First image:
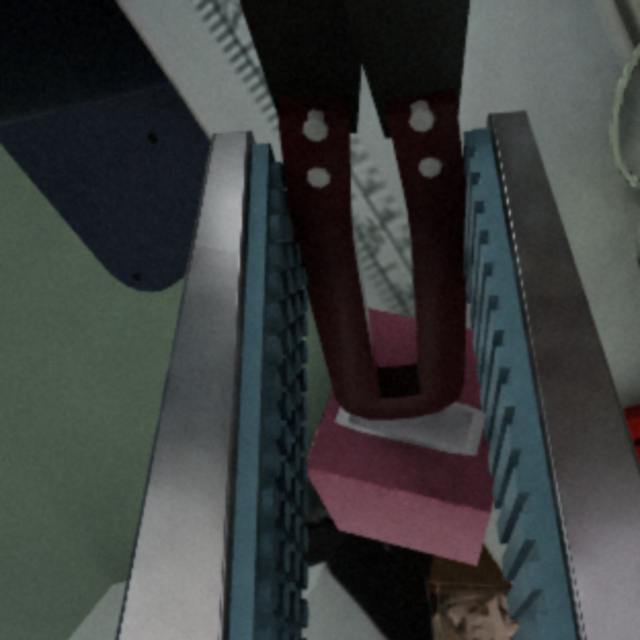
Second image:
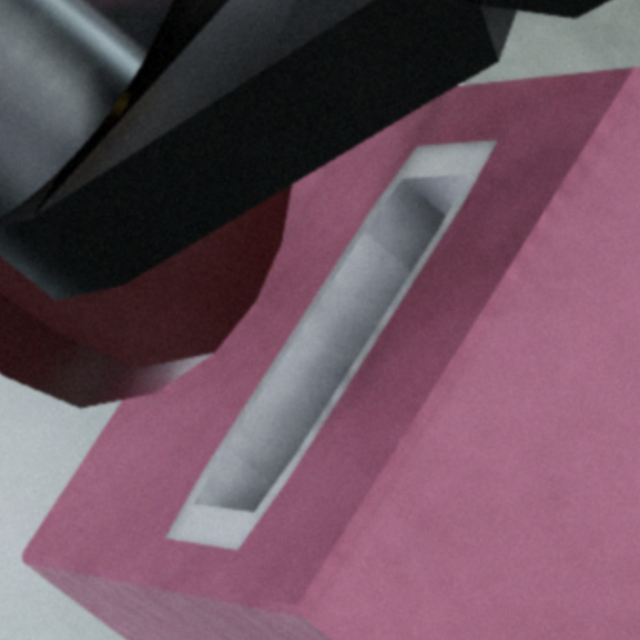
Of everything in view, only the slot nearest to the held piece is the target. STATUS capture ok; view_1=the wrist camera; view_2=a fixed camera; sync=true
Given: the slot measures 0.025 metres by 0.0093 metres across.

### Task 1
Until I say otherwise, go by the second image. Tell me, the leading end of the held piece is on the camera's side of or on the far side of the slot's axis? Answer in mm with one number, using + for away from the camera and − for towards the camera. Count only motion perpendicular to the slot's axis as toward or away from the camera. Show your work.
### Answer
The second image: leading end at [238, 293], slot at [330, 339]
The first image: leading end at [401, 403], slot at [410, 417]
Let g be the gap along the axis, d the offset away from the second image's camera, and s the offset downward in the second image
s ≈ 1.4 mm
In the second image it looks 6.1 mm out along the axis: 0.92 g + 0.4 d = 6.1
In the first image it looks -1.5 mm across the axis (right is positive): 0.6 d - 0.8 s = -1.5
Solving: g = 6.9 mm, d = -0.6 mm
Answer: -0.6
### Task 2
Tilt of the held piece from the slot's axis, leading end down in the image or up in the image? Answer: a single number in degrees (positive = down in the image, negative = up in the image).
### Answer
-4
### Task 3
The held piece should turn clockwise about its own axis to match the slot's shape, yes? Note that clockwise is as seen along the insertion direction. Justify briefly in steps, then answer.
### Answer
Across its leading end, its midline runs from [195, 389] to [279, 200]
Matched to the slot, that would run from [176, 397] to [299, 190]
So it's rolled about 20° counterclockwise
Answer: Yes
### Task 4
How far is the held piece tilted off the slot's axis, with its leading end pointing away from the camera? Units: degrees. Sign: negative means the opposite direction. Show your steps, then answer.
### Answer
Leading end at [238, 293]
10 mm back along its center line: [105, 200]
If it were straight, that would be at [117, 192]
The difference has a component of 5.7 px away from the camera
At about 5.41 px/mm, that's 5.7 / 5.41 = 1.1 mm
Its back end leans asin(1.1 / 10) = 6° that way, so its leading end points towards the camera
Answer: -6
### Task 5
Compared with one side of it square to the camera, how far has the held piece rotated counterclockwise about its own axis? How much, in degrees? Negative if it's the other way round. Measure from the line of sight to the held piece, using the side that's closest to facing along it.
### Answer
35
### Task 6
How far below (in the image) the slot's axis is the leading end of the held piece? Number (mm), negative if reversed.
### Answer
1.4
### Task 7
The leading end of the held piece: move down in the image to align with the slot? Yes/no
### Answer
No
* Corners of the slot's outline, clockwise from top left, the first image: [360, 384], [474, 410], [464, 451], [347, 423]
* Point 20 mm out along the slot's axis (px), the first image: [406, 374]
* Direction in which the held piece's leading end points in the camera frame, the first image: [0.03, 0.57, 0.82]
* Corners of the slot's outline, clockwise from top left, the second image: [398, 178], [473, 174], [258, 513], [189, 503]
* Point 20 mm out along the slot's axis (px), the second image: [90, 140]
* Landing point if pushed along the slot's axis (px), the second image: [320, 360]
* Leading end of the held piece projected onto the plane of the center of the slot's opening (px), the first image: [403, 416]
